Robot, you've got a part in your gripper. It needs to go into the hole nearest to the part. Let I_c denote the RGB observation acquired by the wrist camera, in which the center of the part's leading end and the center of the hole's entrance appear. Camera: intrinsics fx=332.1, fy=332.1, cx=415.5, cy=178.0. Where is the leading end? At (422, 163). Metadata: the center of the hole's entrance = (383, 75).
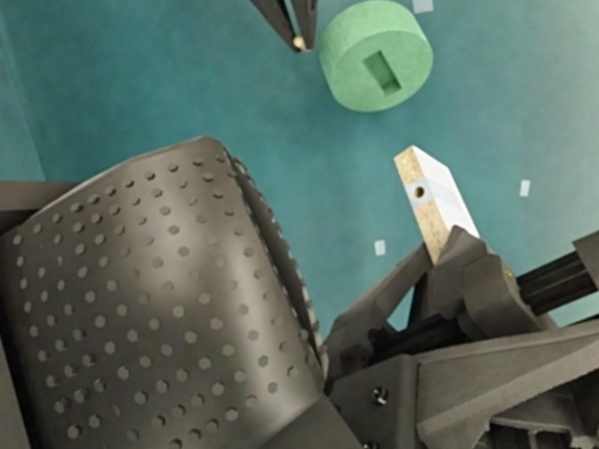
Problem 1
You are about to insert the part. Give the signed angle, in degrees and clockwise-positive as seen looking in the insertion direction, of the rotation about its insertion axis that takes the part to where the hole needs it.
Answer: +14°
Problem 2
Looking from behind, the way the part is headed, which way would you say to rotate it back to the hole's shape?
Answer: Clockwise.
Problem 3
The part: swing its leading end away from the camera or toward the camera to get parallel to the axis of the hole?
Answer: Toward
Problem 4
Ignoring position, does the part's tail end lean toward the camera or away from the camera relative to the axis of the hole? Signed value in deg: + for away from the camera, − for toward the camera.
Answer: -4
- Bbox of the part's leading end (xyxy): [394, 145, 447, 178]
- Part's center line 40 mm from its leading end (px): (442, 210)
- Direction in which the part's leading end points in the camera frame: [-0.33, -0.82, 0.46]
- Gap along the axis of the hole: 92.5 mm
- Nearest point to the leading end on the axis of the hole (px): (423, 164)
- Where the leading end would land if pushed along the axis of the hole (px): (382, 74)
